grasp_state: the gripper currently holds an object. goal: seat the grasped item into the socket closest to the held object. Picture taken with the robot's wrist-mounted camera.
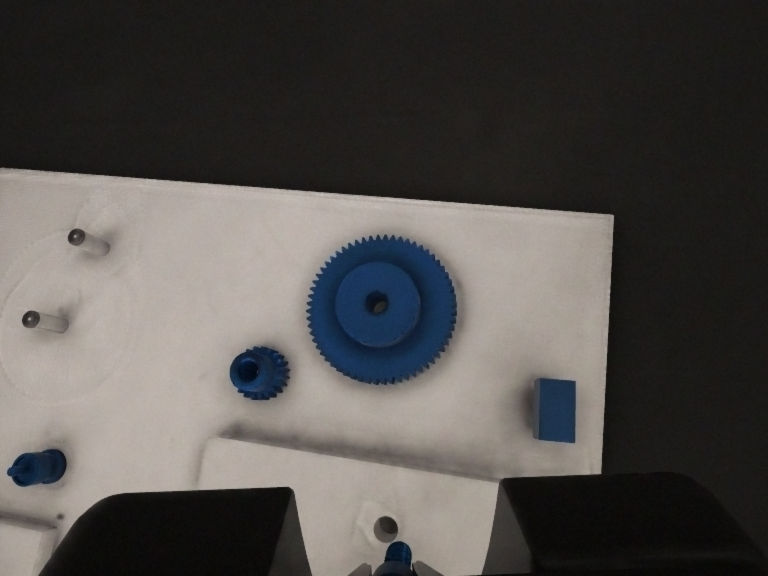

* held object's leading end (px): (399, 553)
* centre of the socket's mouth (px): (385, 529)
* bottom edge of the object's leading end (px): (399, 567)
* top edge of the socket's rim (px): (385, 516)
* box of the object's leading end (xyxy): [386, 540, 411, 566]
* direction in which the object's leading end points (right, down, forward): [0.10, 0.09, 0.99]
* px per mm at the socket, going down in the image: 3.0

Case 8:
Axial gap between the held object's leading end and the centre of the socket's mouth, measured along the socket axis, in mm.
Hard to tell from nearly end-on: roughly 17 to 39 mm. A side view would settle it.
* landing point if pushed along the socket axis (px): (406, 536)
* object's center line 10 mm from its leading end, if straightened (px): (395, 562)

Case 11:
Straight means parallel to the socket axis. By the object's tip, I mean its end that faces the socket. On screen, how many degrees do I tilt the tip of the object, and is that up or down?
8°, down

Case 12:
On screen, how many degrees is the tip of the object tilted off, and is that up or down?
8°, up

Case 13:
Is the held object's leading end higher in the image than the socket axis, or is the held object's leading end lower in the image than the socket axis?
lower

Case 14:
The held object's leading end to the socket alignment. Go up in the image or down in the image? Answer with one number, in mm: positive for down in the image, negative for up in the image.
-2.0

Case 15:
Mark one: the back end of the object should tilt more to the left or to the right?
left
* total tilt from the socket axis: 8°
